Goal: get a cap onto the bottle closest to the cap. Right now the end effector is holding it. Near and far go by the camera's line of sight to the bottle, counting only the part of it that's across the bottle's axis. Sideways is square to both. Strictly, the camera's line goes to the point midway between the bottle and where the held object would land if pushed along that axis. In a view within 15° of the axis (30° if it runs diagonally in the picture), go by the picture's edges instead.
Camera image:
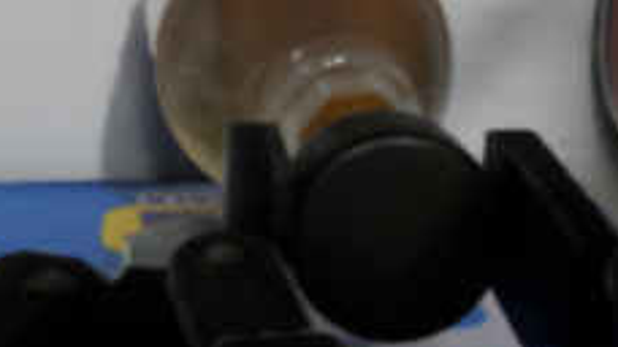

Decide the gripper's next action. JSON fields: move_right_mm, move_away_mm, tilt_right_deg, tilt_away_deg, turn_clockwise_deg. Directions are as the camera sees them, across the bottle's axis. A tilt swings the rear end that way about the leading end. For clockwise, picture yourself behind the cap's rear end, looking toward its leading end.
{"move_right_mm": 1.7, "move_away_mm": 3.0, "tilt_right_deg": -1, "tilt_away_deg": 5, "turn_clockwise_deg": 0}

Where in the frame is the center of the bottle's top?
[359, 153]

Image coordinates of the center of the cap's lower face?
[380, 211]

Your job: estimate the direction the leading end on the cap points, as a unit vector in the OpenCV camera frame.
[-0.04, -0.07, 1.00]

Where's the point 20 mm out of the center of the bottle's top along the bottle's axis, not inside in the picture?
[383, 193]

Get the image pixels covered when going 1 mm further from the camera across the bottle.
5.6

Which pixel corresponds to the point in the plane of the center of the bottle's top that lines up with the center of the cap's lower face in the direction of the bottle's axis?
[342, 143]

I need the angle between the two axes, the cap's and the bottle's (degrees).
5 degrees
